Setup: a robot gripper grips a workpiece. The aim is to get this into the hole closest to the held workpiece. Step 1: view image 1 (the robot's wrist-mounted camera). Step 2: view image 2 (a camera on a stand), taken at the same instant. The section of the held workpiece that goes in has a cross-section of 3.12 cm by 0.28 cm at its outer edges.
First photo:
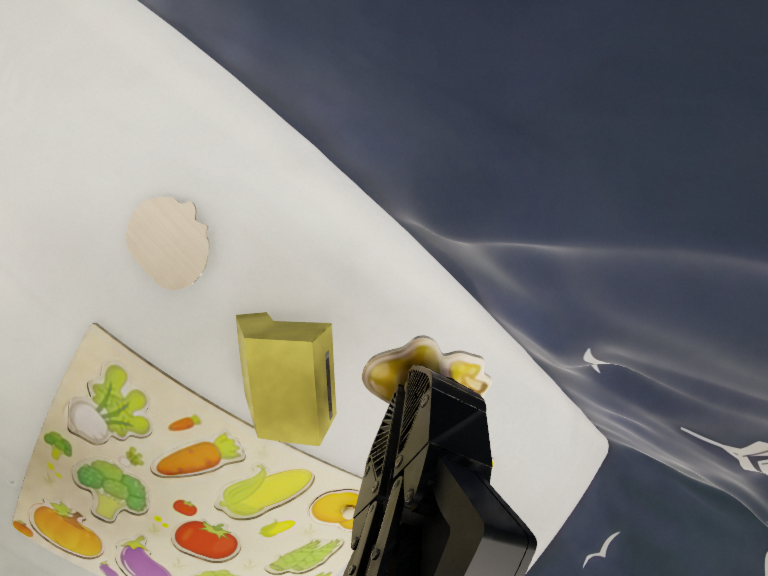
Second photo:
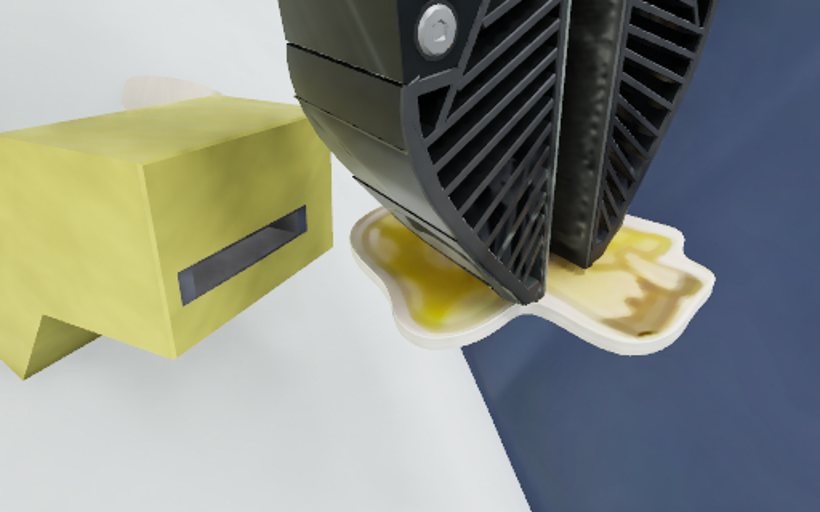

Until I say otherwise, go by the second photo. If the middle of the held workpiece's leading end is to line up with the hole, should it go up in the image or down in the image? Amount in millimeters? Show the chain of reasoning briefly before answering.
Leading end at [356, 227], hole at [252, 248]
Gap along the axis ≈ 20.1 mm
Pushed straight in, it lands at [277, 211]
Its miss has a component of 42.3 px up in the image
Scale that way ≈ 4.52 px/mm
Offset = 42.3 / 4.52 = 9.4 mm
Answer: 9.4 mm down
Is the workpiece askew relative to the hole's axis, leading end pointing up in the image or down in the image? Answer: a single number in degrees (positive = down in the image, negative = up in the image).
2
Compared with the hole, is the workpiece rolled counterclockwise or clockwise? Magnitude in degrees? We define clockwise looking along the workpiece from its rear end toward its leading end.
12 degrees counterclockwise
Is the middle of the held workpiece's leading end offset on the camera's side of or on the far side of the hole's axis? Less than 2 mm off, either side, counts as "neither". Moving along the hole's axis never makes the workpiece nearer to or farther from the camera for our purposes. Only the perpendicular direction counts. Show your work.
The second photo: leading end at [356, 227], hole at [252, 248]
The first photo: leading end at [362, 376], hole at [329, 386]
Let g be the gap along the axis, d the offset away from the second photo's camera, and s the offset downward in the second photo
s ≈ -9.4 mm
In the second photo it looks 19.5 mm out along the axis: 0.81 g + 0.59 d + 0.03 s = 19.5
In the first photo it looks -6.4 mm across the axis (down is positive): -1.0 d + 0.06 s = -6.4
Solving: g = 20.2 mm, d = 5.8 mm
Answer: Far side
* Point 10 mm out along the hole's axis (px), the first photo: [346, 387]
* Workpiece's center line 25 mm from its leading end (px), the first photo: [409, 378]
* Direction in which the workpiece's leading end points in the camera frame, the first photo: [-0.99, 0.00, 0.16]
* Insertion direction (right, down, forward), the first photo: [-0.99, -0.01, 0.12]
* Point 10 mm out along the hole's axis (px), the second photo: [291, 258]
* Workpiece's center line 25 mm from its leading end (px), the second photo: [469, 245]
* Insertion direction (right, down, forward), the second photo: [-0.92, -0.20, 0.34]
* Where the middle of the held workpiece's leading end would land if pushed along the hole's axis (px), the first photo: [325, 374]
